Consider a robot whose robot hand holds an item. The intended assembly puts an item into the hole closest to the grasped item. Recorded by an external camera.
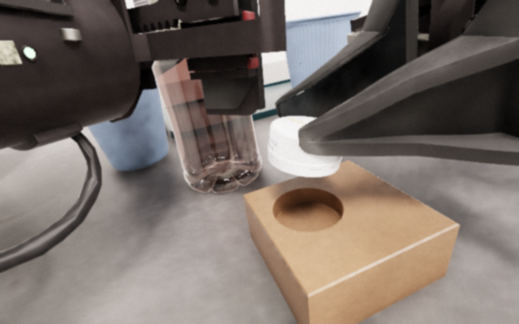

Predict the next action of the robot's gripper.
Tilt the item's upper end 11° to the left and 3° toward the viewer, pivoting on its lower end. Shift the item 0.8 mm to the right and 0.8 mm away from the viewer. Then guide it straight in.

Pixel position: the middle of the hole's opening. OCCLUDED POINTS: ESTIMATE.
(307, 207)

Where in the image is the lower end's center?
(302, 160)

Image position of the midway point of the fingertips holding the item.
(291, 131)

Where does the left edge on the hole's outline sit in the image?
(272, 208)

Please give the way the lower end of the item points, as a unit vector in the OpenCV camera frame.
[-0.07, 0.90, 0.44]

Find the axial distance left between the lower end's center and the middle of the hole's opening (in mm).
25.6

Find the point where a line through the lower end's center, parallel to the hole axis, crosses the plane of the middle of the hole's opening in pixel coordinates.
(305, 208)

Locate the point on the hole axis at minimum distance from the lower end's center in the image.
(304, 159)
